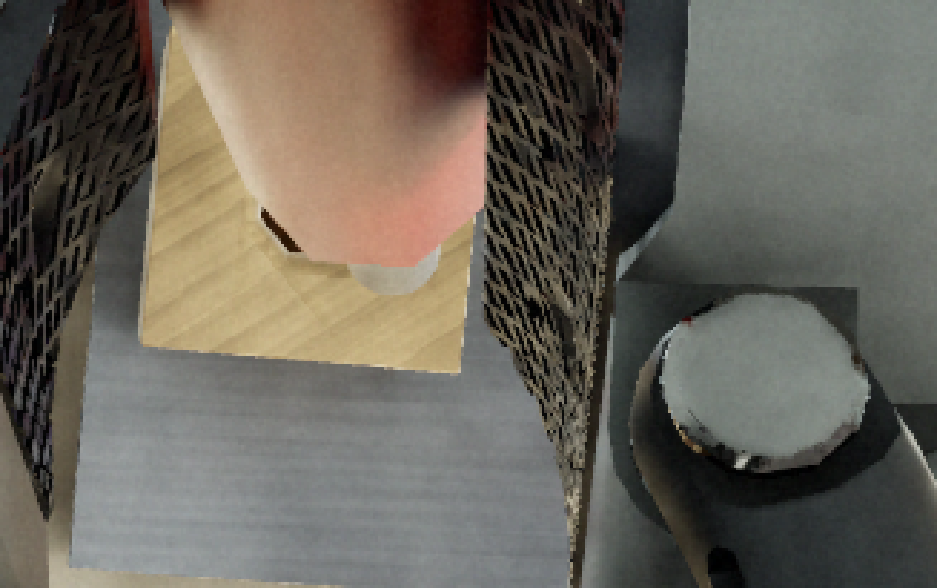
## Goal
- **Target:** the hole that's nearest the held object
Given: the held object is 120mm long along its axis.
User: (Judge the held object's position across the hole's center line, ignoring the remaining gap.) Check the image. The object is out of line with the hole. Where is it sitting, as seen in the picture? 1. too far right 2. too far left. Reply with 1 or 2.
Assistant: 1
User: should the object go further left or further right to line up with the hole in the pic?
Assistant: further left
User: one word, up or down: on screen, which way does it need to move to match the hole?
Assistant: up
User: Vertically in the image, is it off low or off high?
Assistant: Low
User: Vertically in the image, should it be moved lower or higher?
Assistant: Higher
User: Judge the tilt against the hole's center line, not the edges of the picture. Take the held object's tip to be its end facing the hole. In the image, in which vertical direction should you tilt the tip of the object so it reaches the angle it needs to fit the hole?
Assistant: Up
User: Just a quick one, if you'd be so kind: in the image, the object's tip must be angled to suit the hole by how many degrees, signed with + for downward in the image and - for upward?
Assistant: -11°
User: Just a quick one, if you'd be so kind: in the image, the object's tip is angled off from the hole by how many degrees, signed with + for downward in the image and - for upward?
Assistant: +11°
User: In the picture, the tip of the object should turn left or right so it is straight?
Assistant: left
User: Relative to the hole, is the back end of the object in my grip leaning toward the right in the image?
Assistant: No
